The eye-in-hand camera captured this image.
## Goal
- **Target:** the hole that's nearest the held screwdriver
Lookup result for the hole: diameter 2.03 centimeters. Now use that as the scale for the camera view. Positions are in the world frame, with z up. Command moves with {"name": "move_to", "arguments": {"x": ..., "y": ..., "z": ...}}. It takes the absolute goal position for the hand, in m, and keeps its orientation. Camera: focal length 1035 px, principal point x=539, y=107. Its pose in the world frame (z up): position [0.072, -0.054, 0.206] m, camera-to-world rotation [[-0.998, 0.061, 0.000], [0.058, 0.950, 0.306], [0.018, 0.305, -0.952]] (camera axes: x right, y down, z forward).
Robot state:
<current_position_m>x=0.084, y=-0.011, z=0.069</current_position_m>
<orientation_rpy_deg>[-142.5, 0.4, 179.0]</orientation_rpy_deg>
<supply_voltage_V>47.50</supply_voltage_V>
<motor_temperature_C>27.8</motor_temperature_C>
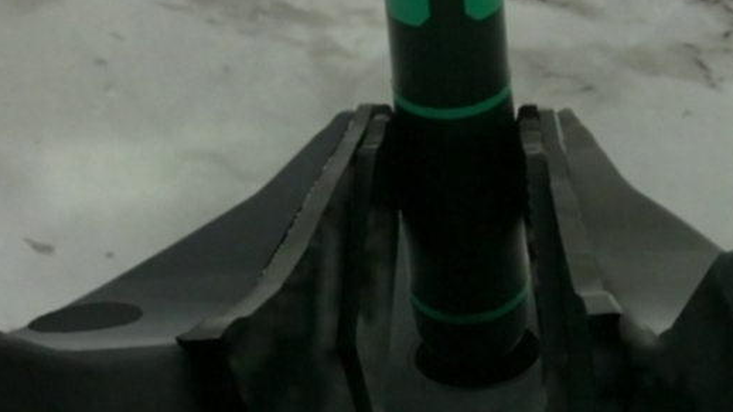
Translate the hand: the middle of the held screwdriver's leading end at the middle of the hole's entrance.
{"name": "move_to", "arguments": {"x": 0.083, "y": -0.009, "z": 0.072}}
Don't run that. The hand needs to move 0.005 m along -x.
{"name": "move_to", "arguments": {"x": 0.079, "y": -0.011, "z": 0.069}}
